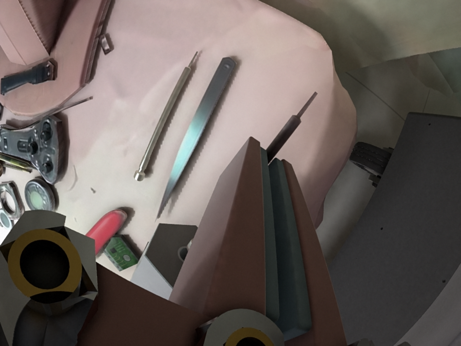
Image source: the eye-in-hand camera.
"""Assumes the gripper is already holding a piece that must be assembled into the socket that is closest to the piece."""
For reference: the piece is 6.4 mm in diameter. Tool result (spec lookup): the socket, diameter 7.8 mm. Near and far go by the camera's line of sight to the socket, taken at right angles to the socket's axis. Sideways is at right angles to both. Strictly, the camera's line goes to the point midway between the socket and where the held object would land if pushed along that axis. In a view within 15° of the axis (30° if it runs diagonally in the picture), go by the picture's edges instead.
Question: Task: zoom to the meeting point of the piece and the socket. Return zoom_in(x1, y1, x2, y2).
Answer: zoom_in(140, 210, 240, 310)
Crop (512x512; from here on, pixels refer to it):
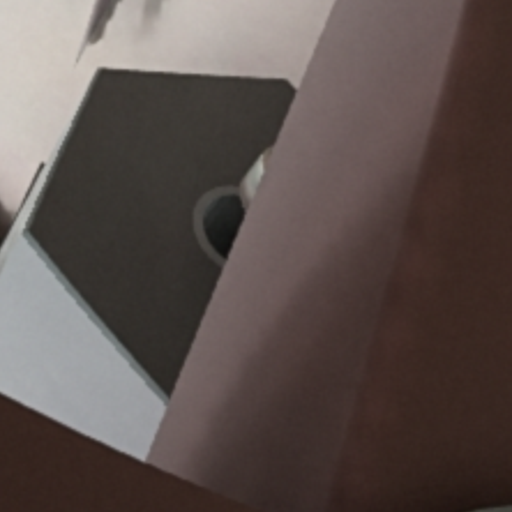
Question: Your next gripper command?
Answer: Swing the piece's back end 10 degrees to the near side, pivoting on its leading end. Then slide it straight in.
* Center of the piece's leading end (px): [266, 206]
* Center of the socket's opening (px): [242, 230]
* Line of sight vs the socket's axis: 39 degrees
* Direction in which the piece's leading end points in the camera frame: [-0.57, 0.76, 0.32]
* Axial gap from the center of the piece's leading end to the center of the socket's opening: 4.7 mm
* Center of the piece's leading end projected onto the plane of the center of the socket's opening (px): [245, 231]
